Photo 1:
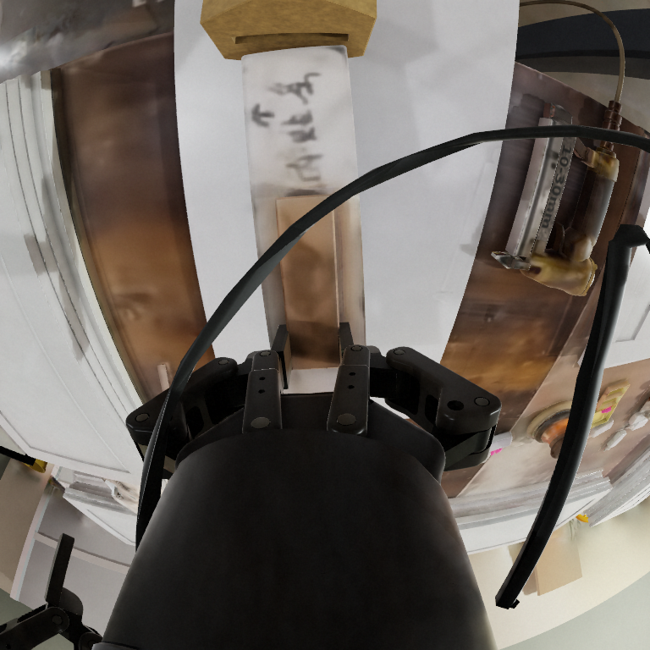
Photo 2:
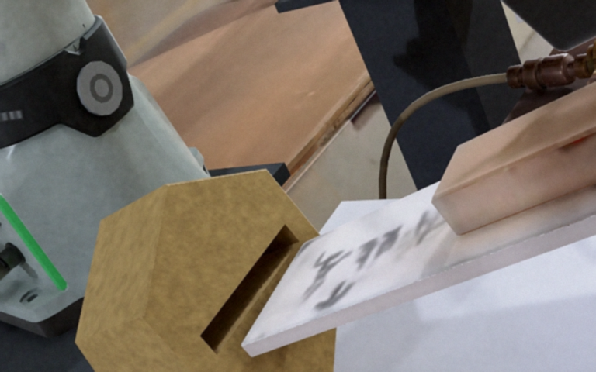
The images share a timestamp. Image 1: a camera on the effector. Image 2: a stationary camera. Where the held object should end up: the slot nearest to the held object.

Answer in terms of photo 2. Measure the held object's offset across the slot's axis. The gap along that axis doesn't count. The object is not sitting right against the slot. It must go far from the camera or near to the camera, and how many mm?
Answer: Near to the camera, by 5 mm.
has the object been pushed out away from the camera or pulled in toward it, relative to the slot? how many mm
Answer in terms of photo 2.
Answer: pushed out away from the camera, 5 mm
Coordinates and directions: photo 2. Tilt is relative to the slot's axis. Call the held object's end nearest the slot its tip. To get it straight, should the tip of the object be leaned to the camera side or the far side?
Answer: Lean it 4° to the far side.
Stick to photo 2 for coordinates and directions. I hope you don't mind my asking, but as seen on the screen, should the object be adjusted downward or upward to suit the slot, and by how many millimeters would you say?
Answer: Upward, 7 mm
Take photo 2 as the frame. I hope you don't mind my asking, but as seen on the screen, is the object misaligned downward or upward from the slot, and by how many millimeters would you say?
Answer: Downward, 7 mm
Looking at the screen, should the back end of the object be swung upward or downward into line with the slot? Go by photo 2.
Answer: downward
